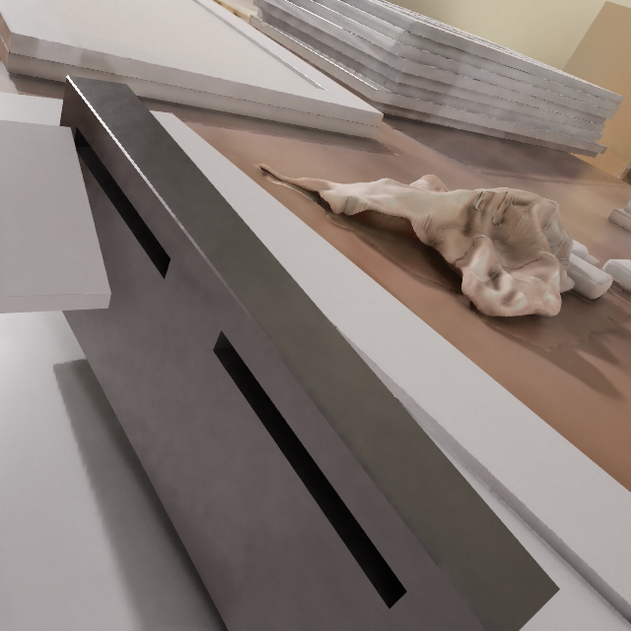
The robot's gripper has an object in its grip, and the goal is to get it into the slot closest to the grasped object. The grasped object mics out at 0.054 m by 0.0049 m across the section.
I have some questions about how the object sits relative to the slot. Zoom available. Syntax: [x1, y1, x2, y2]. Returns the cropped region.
[0, 50, 290, 340]
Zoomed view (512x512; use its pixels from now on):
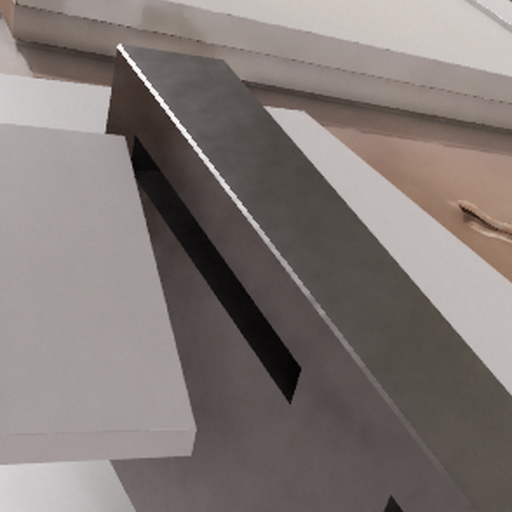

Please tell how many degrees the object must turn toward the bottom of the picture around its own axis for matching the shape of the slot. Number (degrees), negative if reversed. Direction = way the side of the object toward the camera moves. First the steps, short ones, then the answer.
Across its leading end, its midline runs from (152, 294) to (156, 265)
Matched to the slot, that would run from (153, 296) to (156, 264)
So it's rolled about 8° toward the bottom of the picture
Answer: -8

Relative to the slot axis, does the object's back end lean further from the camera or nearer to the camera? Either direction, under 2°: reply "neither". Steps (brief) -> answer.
Leading end at (154, 280)
10 mm back along its center line: (67, 277)
If it were straight, that would be at (71, 280)
The difference has a component of 5.5 px further from the camera
At about 2.77 px/mm, that's 5.5 / 2.77 = 2.0 mm
Its back end leans asin(2.0 / 10) = 12° that way, so its leading end points nearer to the camera
Answer: further

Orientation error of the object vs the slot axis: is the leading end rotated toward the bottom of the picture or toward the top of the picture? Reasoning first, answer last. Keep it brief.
Leading end at (154, 280)
10 mm back along its center line: (67, 277)
If it were straight, that would be at (71, 280)
The difference has a component of 3.1 px toward the top of the picture
At about 8.46 px/mm, that's 3.1 / 8.46 = 0.4 mm
Its back end leans asin(0.4 / 10) = 2° that way, so its leading end points toward the bottom of the picture
Answer: down

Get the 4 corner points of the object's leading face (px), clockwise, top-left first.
(125, 135), (196, 427), (191, 455), (122, 165)

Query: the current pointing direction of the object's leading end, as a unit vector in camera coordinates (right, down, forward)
[0.85, -0.06, 0.52]

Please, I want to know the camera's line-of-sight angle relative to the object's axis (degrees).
80

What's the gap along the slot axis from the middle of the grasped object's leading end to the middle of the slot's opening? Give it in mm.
7.6 mm

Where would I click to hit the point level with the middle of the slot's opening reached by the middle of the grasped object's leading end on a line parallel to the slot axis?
(212, 280)
